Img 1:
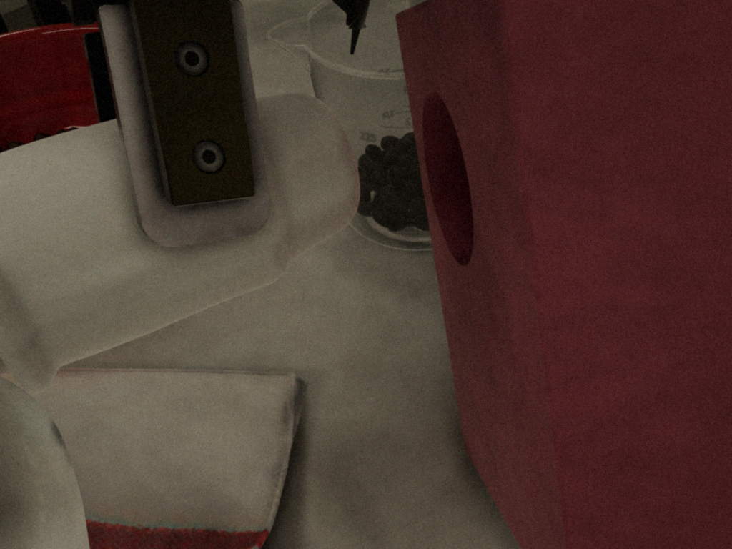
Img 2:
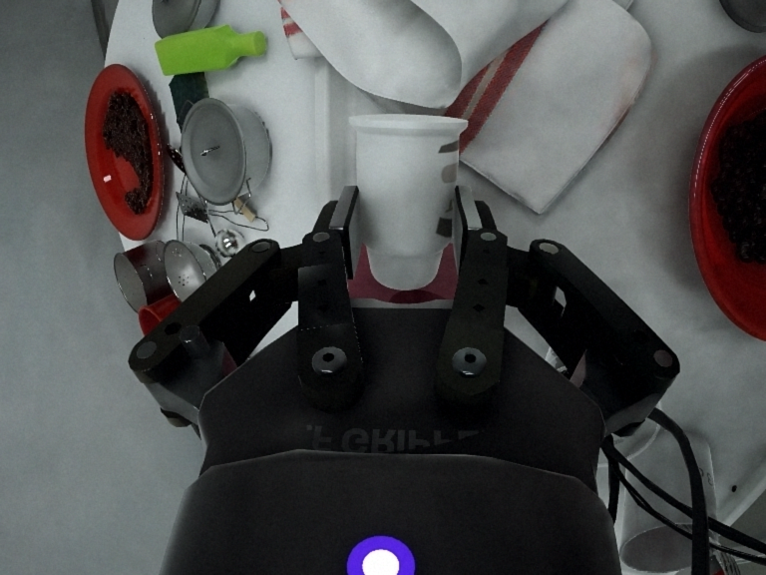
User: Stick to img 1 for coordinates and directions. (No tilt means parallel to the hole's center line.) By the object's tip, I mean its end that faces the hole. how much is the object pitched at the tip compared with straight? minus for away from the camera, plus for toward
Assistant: -12°

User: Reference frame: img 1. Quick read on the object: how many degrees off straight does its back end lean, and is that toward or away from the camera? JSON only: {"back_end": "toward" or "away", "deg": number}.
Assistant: {"back_end": "toward", "deg": 12}

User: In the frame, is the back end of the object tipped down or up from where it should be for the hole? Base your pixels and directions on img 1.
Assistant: down

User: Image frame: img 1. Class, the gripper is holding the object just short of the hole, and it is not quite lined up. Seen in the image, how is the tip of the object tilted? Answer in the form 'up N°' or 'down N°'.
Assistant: up 8°

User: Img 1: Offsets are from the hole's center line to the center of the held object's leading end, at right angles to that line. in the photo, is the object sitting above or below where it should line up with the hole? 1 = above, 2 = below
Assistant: 1

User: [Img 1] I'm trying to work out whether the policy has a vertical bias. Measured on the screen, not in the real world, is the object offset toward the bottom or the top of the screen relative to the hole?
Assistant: Top

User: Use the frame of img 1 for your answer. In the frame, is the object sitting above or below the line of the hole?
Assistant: Above

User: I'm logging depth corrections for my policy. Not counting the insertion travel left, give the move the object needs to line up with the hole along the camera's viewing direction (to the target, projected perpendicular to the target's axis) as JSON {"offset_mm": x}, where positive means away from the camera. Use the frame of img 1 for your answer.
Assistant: {"offset_mm": 22}
